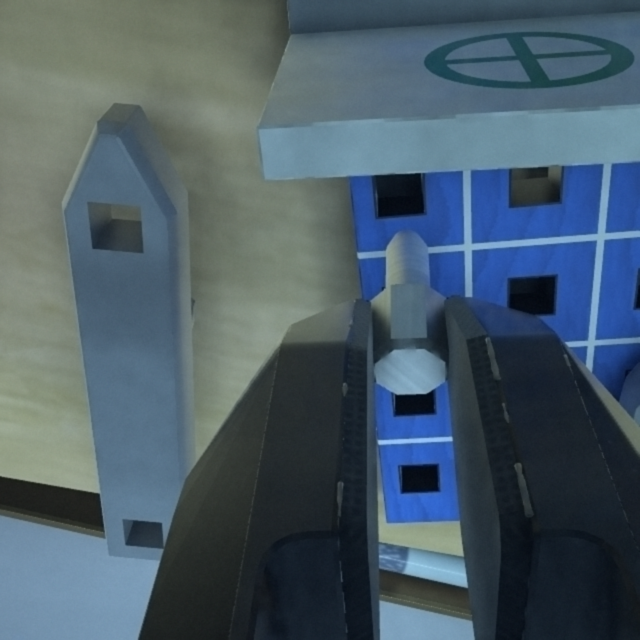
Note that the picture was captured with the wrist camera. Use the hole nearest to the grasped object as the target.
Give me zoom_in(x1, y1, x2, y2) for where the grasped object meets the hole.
zoom_in(260, 120, 520, 380)
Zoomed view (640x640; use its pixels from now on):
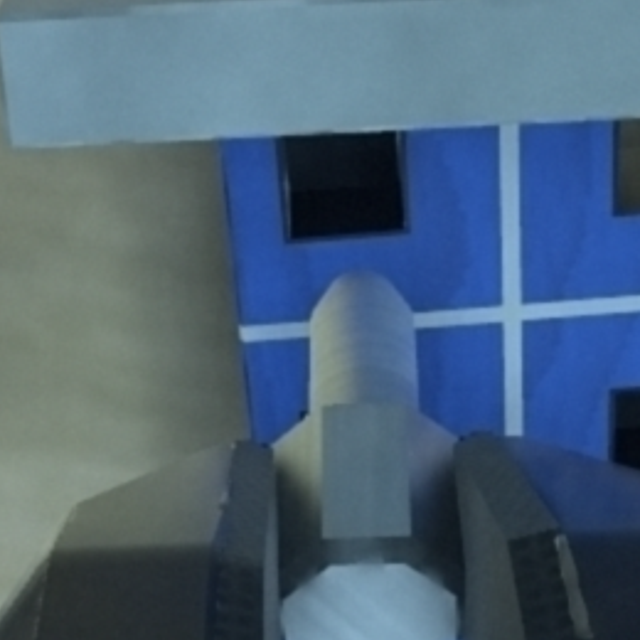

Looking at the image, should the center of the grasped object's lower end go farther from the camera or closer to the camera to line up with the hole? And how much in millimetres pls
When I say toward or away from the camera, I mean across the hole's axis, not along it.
Closer, 2.8 mm

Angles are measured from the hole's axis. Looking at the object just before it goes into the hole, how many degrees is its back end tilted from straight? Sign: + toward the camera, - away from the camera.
-12°

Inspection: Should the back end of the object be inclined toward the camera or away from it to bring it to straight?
The back end should be inclined 12° toward the camera.

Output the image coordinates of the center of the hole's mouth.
(343, 181)

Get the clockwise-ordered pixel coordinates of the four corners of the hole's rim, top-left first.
(279, 132), (399, 121), (405, 229), (289, 239)

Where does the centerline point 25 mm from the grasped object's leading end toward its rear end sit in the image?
(369, 593)

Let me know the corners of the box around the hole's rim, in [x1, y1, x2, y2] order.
[279, 121, 405, 239]

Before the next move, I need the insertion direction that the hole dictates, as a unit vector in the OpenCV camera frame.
[0.06, -0.56, 0.83]

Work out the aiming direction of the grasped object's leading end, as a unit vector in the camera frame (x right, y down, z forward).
[0.06, -0.72, 0.70]

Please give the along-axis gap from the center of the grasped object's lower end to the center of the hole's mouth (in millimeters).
10.8 mm

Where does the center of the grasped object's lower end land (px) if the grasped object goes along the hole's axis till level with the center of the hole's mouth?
(355, 218)
